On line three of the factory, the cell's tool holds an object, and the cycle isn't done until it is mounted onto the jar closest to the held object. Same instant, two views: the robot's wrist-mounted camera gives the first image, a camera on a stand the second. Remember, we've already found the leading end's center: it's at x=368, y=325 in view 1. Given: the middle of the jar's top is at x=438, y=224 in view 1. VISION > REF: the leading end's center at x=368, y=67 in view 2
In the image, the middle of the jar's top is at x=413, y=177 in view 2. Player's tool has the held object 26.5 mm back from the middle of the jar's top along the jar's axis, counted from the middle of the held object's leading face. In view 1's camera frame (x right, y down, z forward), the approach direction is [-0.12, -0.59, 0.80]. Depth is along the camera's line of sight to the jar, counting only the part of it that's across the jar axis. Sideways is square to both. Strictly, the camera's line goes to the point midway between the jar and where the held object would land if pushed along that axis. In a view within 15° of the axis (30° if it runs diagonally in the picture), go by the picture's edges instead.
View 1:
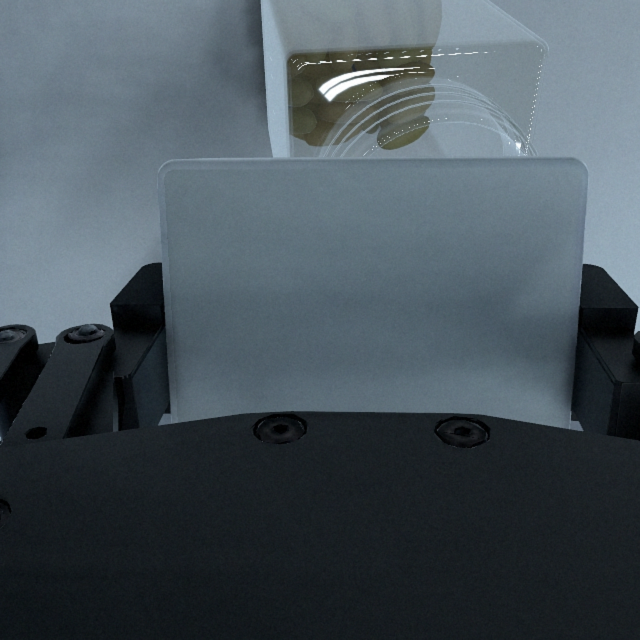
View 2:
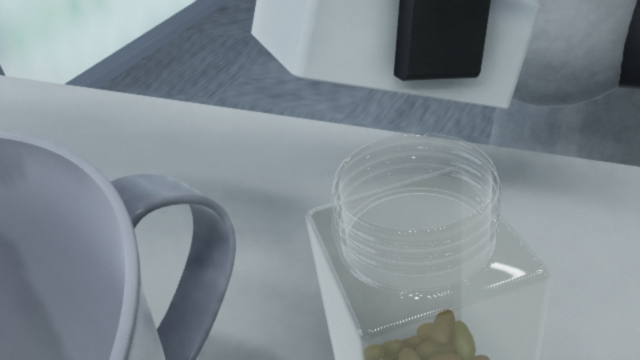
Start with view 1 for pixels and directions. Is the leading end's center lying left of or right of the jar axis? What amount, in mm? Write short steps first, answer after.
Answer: Leading end at x=368, y=325, jar at x=438, y=224
Gap along the axis ≈ 26.5 mm
Pushed straight on, it lands at x=345, y=247
Its miss has a component of 94.9 px left
Scale that way ≈ 4.96 px/mm
Offset = 94.9 / 4.96 = 19.1 mm
Final answer: left, 19.1 mm
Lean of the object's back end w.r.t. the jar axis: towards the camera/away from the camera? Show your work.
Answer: Leading end at x=368, y=325
20 mm back along its center line: x=367, y=357
If it were straight, that would be at x=391, y=403
The difference has a component of 43.2 px towards the camera
At about 4.96 px/mm, that's 43.2 / 4.96 = 8.7 mm
Its back end leans asin(8.7 / 20) = 26° that way, so its leading end points away from the camera
Final answer: towards
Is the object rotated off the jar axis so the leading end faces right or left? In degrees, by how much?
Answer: right, 1 deg
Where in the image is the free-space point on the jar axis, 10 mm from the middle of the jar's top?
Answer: x=451, y=249
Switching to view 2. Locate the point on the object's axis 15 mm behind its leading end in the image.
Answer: x=381, y=12
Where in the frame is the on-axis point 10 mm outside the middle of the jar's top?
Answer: x=411, y=147
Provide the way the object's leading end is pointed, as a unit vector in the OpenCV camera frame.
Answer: [-0.20, 0.92, 0.34]
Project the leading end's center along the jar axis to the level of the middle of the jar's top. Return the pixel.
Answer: x=376, y=146
